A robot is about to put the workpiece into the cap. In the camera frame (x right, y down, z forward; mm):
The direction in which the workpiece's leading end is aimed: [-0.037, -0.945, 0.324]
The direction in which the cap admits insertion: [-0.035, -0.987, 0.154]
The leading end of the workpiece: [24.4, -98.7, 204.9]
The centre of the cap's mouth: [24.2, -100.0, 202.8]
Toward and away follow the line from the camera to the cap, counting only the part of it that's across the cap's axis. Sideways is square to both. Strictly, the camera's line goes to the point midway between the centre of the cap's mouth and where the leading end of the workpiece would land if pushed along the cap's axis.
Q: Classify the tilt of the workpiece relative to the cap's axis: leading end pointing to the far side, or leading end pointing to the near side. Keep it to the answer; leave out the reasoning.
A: Far side
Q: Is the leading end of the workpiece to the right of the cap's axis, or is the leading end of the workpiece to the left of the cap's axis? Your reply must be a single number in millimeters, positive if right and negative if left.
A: -0.2
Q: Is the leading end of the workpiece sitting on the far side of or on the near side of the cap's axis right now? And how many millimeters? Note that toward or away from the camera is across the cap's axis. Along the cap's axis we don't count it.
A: Far side, 2.3 mm
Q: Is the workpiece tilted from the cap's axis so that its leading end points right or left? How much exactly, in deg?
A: Left, 2°
